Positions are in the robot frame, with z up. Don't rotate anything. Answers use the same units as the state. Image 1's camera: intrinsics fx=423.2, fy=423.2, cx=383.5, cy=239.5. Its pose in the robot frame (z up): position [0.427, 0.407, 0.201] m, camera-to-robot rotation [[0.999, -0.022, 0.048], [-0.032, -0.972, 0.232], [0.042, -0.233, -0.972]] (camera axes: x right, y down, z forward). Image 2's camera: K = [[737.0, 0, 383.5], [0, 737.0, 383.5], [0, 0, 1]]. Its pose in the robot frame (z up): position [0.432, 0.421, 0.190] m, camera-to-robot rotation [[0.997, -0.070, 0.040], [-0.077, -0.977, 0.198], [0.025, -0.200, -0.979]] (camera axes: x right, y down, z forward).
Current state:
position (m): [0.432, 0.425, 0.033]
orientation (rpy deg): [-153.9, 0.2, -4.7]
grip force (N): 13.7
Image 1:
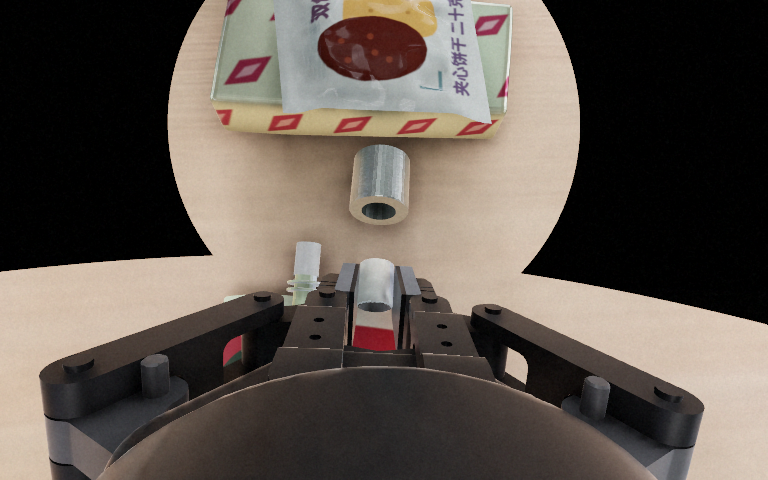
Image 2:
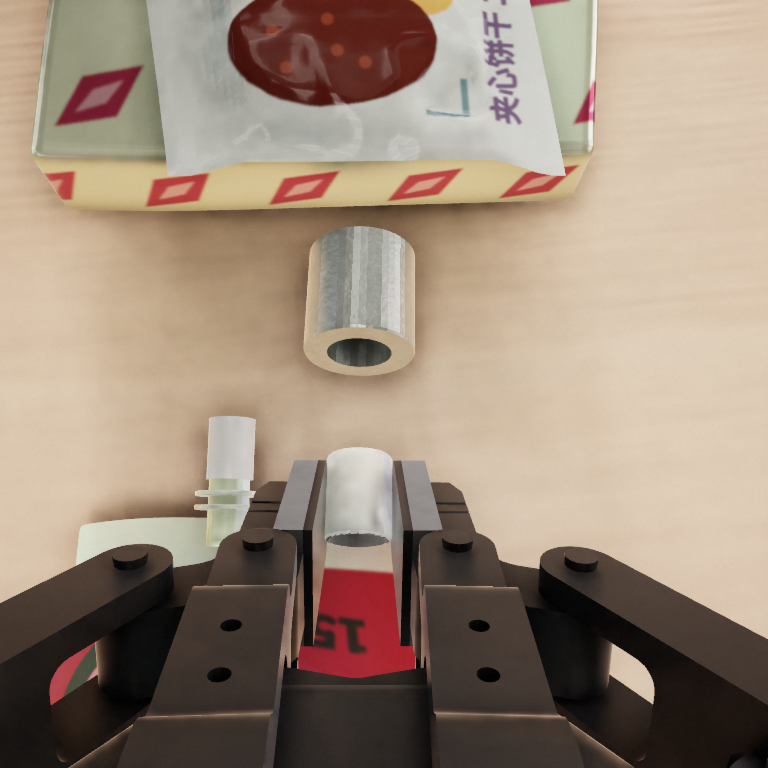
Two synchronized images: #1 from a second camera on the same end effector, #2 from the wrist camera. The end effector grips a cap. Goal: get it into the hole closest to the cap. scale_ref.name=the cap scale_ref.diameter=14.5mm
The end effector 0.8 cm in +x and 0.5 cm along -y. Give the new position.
[0.440, 0.420, 0.033]
